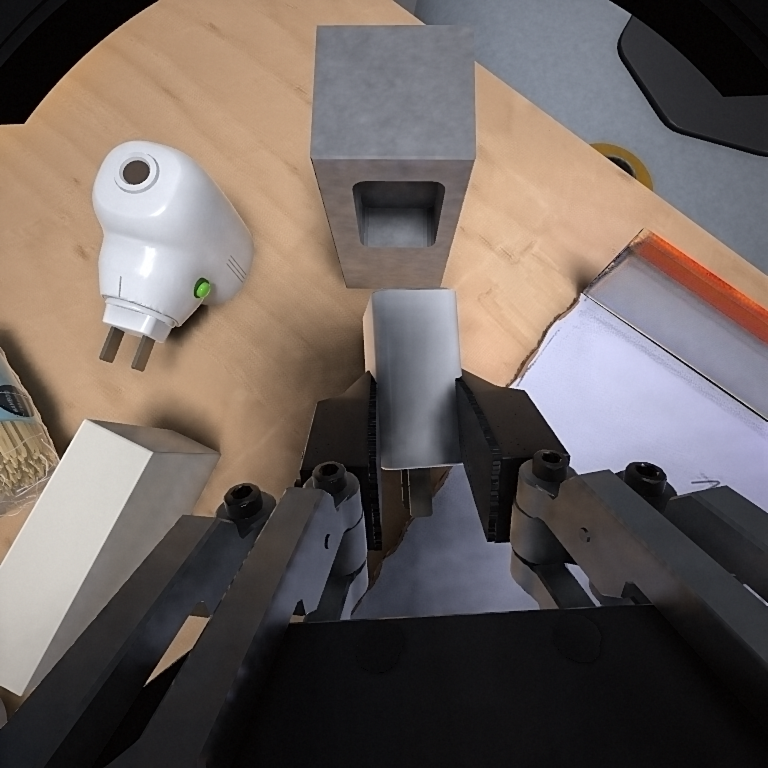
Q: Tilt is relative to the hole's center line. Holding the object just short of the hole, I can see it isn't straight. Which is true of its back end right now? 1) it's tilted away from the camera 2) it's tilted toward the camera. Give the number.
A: 1

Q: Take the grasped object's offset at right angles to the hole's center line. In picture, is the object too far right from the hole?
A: Yes

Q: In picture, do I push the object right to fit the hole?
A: No

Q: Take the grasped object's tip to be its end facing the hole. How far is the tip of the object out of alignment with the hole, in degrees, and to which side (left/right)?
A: 4 degrees, left

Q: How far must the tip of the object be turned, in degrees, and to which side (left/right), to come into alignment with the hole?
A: 4 degrees, right

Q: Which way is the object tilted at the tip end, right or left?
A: Left

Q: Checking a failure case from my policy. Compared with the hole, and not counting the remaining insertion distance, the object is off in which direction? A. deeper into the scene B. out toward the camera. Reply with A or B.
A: A

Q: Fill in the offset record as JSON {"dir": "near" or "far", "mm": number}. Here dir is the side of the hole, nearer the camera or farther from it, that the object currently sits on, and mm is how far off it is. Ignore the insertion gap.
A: {"dir": "far", "mm": 2}
